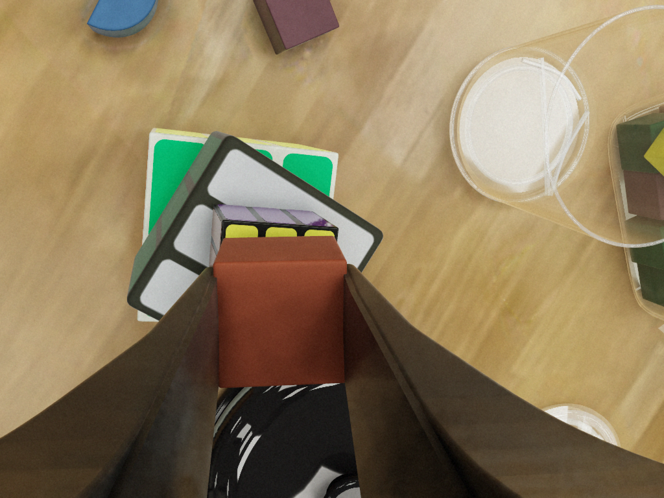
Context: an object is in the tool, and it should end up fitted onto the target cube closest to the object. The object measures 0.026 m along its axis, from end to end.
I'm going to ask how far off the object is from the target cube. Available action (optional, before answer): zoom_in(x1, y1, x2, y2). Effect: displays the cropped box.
zoom_in(130, 170, 360, 400)
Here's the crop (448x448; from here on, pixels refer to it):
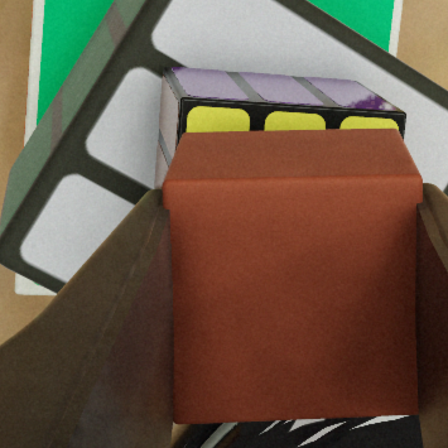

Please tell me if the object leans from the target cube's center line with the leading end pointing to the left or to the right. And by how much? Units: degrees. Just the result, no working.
right, 9.4 deg

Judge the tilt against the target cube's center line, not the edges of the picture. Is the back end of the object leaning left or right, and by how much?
Left, 9.4°

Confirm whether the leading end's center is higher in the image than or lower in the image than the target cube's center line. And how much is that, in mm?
0 mm

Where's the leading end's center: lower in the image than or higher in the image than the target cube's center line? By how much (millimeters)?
0 mm

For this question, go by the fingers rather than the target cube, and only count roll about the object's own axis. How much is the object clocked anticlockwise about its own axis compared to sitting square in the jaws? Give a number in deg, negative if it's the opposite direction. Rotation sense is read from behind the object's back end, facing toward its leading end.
0.4

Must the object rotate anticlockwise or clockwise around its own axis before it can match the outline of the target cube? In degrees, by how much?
clockwise, 6.5 deg

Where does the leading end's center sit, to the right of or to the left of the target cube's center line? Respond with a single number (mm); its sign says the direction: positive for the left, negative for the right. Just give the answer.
0
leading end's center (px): (293, 233)
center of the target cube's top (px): (286, 216)
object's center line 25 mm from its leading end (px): (296, 300)
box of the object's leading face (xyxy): [181, 126, 399, 338]
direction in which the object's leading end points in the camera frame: [-0.09, -0.21, 0.97]
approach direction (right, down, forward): [-0.25, -0.20, 0.95]
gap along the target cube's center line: 7 mm
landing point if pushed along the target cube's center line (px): (283, 219)
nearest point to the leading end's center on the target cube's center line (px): (296, 231)
